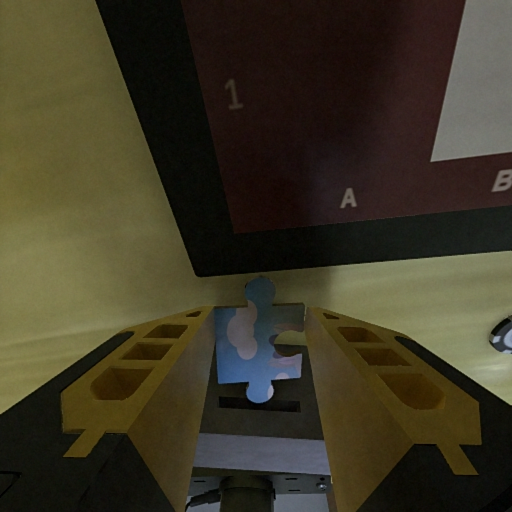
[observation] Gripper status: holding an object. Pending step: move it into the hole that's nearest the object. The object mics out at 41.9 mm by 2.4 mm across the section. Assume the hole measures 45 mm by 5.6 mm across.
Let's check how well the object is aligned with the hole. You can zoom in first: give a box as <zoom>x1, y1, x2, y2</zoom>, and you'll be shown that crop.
<zoom>140, 260, 330, 450</zoom>
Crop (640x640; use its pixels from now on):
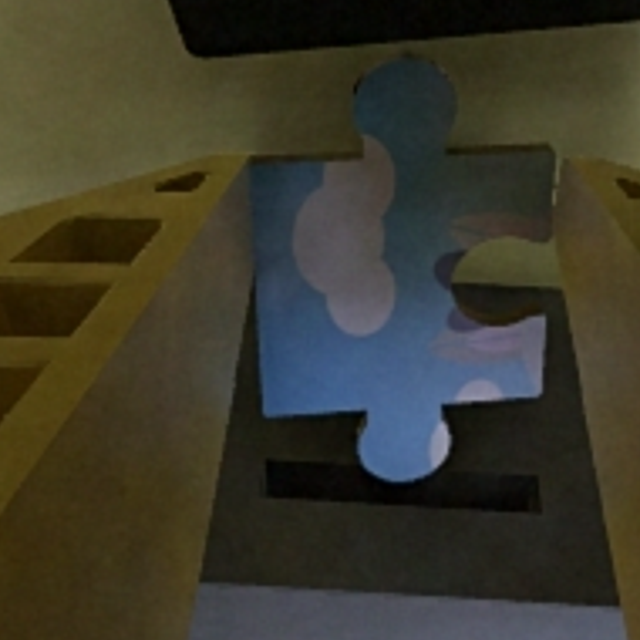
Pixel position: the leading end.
[403, 473]
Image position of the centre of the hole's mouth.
[400, 486]
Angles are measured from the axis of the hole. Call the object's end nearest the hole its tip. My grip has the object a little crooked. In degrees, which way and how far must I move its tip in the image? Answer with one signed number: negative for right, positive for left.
4°
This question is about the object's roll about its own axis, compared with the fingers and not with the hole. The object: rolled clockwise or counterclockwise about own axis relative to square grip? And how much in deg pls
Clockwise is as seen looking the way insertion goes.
counterclockwise, 5°
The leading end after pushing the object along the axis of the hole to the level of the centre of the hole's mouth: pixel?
[401, 489]
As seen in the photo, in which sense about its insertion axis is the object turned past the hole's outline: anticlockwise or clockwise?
anticlockwise
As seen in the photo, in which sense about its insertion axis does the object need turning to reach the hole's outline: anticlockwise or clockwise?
clockwise
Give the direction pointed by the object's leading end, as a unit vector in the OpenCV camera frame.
[0.00, 0.97, 0.26]
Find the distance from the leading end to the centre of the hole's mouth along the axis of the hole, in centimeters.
0.47 cm
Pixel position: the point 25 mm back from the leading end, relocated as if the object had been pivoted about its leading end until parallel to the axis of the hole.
[413, 377]
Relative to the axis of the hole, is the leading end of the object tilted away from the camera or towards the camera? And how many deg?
towards, 13°
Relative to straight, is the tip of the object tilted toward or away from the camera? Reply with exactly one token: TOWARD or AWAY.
TOWARD
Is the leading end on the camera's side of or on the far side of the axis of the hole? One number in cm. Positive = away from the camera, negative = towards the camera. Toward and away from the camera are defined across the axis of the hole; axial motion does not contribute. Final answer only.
-0.04
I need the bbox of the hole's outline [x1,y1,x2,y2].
[257, 459, 542, 514]
